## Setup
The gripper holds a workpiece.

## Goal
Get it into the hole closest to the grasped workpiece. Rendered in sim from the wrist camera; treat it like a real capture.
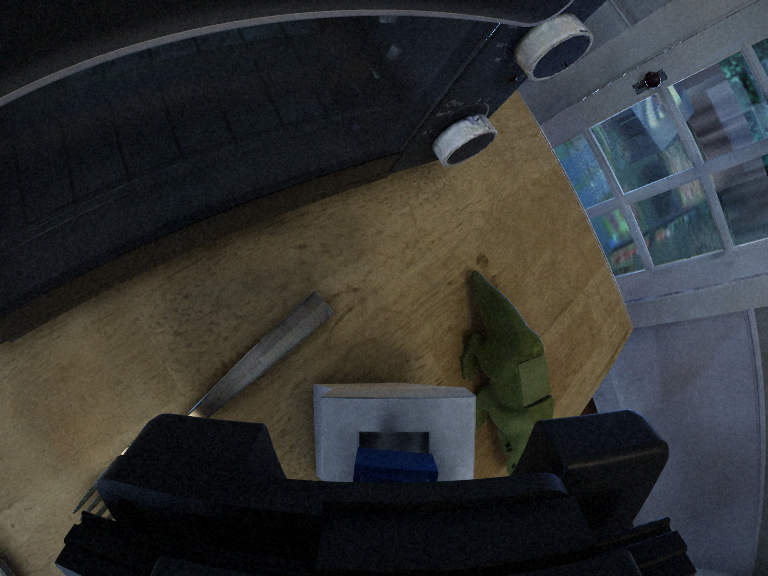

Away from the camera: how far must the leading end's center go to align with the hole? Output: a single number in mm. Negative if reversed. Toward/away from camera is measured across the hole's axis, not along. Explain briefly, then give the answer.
Leading end at [391, 483], hole at [393, 466]
Gap along the axis ≈ 7.5 mm
Pushed straight in, it lands at [391, 477]
Its miss has a component of 11.3 px farther from the camera
Scale that way ≈ 2.03 px/mm
Offset = 11.3 / 2.03 = 5.6 mm
Answer: -5.6

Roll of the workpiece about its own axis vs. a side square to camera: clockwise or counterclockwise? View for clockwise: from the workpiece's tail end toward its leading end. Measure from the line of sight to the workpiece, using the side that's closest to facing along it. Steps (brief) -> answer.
Across its leading end, its midline runs from [354, 479] to [427, 486]
Square to the camera, that would run from [354, 484] to [428, 481]
So it's rolled about 9° clockwise
Answer: Clockwise

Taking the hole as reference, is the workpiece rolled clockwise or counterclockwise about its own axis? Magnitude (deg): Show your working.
Across its leading end, its midline runs from [354, 479] to [427, 486]
Matched to the hole, that would run from [354, 483] to [428, 482]
So it's rolled about 7° clockwise
Answer: Clockwise, 7 degrees

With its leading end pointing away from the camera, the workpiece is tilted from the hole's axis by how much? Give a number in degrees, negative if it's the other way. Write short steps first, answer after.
Leading end at [391, 483]
10 mm back along its center line: [391, 493]
If it were straight, that would be at [390, 491]
The difference has a component of 1.9 px farther from the camera
At about 2.17 px/mm, that's 1.9 / 2.17 = 0.9 mm
Its tail end leans asin(0.9 / 10) = 5° that way, so its leading end points closer to the camera
Answer: -5
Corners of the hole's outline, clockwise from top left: [356, 431], [430, 431], [429, 498], [357, 498]
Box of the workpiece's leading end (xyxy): [351, 446, 432, 516]
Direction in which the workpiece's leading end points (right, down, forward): [0.00, 0.05, 1.00]
